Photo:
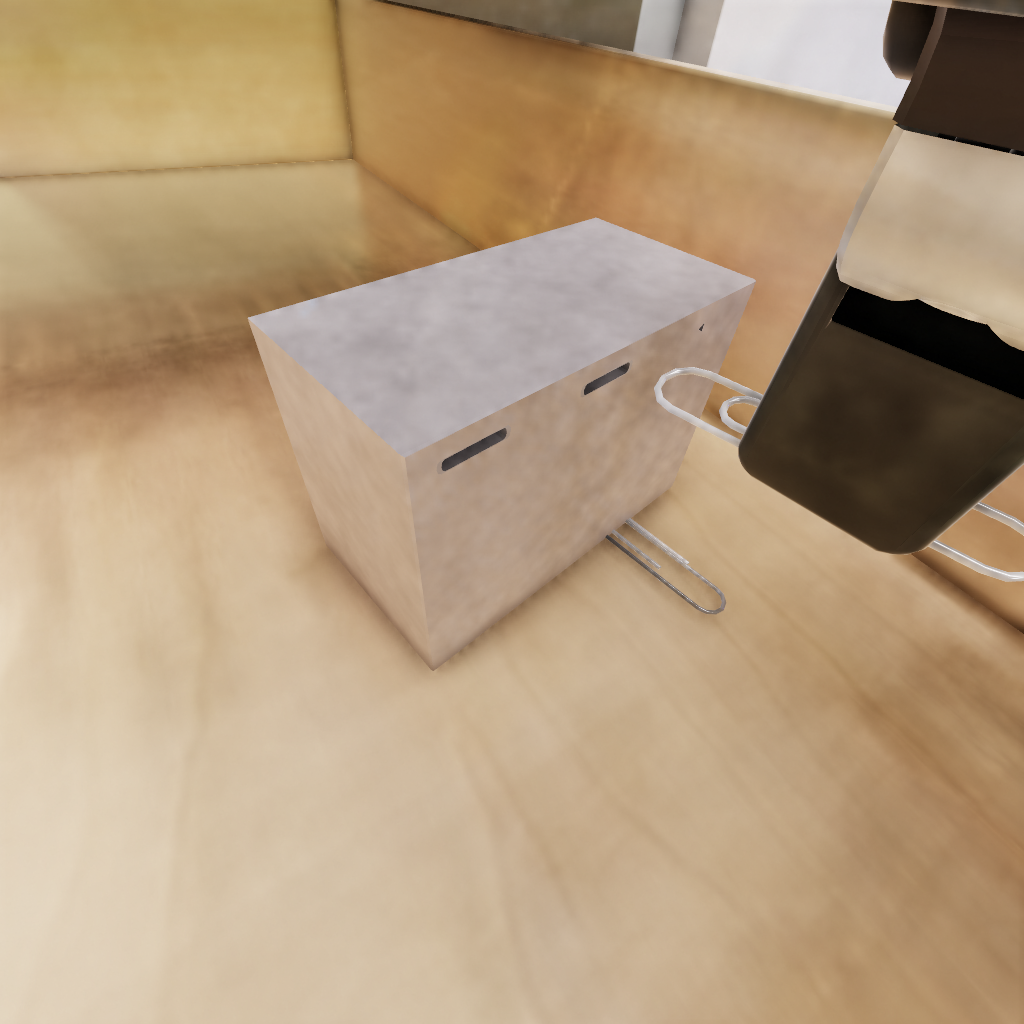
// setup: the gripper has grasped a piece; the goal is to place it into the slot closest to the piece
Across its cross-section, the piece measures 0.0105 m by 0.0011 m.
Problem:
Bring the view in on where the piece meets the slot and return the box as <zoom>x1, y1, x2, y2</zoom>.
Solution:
<zoom>540, 190, 810, 460</zoom>
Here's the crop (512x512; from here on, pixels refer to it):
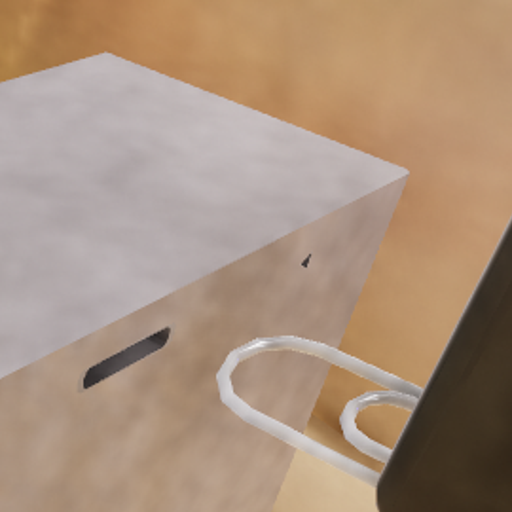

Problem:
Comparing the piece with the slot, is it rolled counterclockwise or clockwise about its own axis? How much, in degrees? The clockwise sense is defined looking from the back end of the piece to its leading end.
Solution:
counterclockwise, 12 degrees

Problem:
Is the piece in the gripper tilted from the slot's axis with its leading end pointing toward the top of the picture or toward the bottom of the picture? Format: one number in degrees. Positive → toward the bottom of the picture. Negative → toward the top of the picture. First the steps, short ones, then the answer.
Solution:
Leading end at x=229, y=354
10 mm back along its center line: x=339, y=407
If it were straight, that would be at x=336, y=412
The difference has a component of 5.6 px toward the top of the picture
At about 14.19 px/mm, that's 5.6 / 14.19 = 0.4 mm
Its back end leans asin(0.4 / 10) = 2° that way, so its leading end points toward the bottom of the picture
Final answer: 2

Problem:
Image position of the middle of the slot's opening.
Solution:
x=127, y=356

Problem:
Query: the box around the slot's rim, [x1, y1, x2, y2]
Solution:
[83, 327, 169, 388]

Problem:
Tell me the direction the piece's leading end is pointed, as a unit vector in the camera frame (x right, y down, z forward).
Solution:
[-0.69, -0.54, 0.49]

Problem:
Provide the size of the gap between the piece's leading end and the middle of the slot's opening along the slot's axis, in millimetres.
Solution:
8.1 mm

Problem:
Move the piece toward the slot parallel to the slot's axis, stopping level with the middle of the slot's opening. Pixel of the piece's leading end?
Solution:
x=151, y=312
